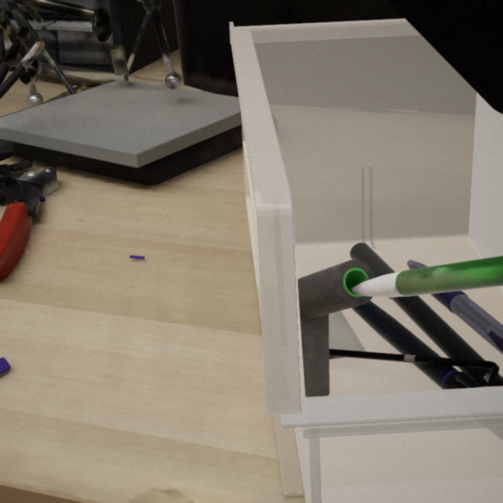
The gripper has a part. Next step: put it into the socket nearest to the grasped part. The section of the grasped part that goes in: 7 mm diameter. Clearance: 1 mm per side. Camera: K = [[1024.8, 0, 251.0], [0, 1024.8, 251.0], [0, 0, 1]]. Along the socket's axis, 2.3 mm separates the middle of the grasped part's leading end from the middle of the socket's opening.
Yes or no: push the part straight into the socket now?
No. Swing the part's rear end 5° toward the top of the picture and 5° nearer to the camera, pivoting on its leading end. Shift the part 2.4 mm toward the top of the picture and 3.8 mm further from the camera. Then slide it straight in.
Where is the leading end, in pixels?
[352, 290]
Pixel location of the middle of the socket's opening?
[356, 282]
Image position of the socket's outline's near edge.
[346, 285]
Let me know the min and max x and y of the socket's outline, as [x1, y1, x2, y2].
[345, 270, 367, 294]
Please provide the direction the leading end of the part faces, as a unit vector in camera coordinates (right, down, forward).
[-0.47, 0.11, 0.88]
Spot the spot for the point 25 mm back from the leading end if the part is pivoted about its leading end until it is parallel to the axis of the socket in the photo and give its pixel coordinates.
[387, 280]
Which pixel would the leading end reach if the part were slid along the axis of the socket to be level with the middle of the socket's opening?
[349, 291]
